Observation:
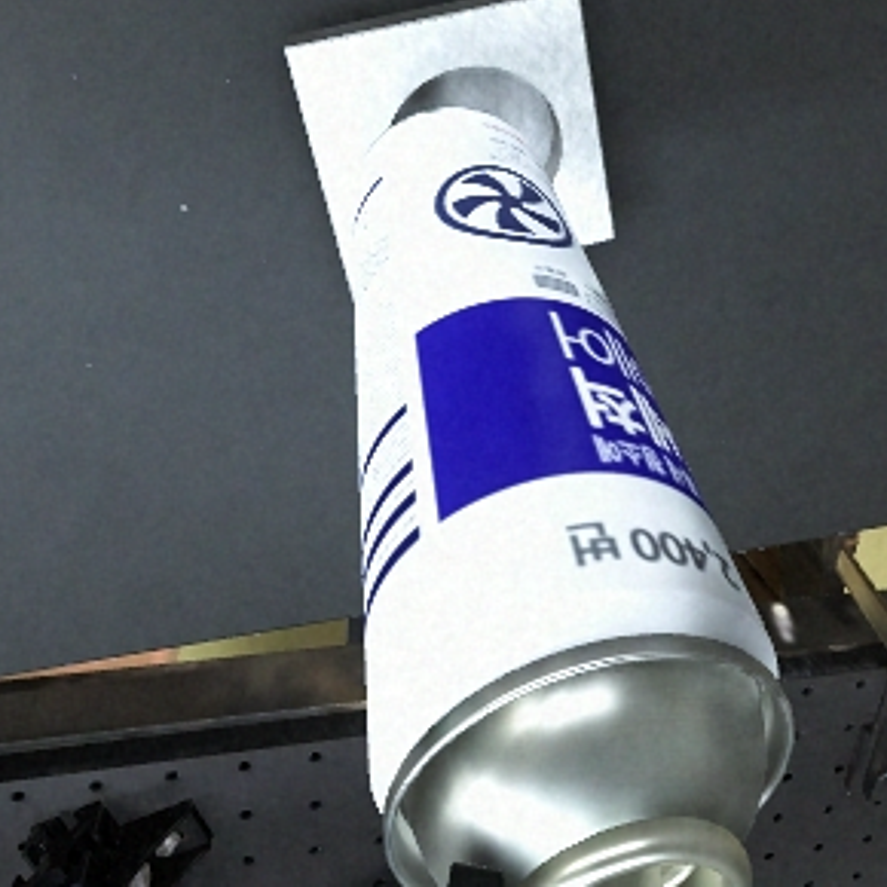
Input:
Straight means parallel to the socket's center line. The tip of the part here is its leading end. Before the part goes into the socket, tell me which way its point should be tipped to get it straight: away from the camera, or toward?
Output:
Away
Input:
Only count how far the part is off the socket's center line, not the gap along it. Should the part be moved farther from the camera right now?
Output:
Yes
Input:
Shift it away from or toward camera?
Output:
Away
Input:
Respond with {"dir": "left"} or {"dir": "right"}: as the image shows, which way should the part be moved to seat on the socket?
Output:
{"dir": "right"}
